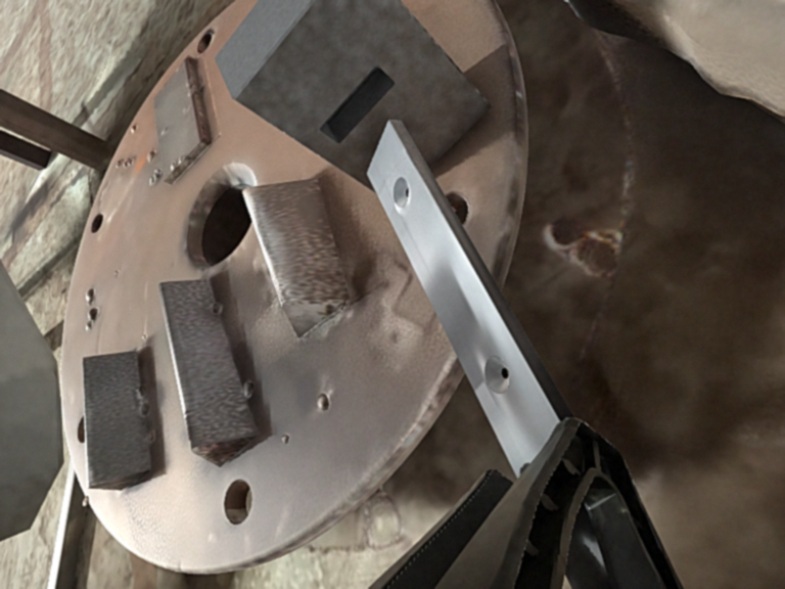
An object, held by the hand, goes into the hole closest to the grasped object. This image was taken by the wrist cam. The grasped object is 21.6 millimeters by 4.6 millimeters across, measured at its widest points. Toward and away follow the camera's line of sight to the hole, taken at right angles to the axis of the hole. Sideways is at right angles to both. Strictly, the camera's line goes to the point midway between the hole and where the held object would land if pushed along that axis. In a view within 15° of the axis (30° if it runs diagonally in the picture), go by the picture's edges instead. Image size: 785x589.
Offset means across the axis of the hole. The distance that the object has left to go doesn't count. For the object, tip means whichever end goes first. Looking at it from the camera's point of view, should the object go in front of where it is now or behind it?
front

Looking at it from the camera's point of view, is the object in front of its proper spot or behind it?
behind

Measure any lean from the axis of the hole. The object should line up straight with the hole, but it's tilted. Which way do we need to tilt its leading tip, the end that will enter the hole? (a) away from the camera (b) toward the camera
a

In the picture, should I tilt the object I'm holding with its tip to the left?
Yes

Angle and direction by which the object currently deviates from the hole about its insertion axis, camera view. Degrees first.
30° counterclockwise

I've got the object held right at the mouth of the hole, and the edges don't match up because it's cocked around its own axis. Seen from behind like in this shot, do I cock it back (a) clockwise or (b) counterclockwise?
a

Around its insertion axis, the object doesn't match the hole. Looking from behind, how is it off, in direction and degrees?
Counter-clockwise by 30°

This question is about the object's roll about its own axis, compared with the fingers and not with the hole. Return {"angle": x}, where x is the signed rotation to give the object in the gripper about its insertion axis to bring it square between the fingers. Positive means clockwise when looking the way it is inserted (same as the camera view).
{"angle": 15}

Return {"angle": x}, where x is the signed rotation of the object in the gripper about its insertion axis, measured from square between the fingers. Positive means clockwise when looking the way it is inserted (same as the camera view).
{"angle": -15}
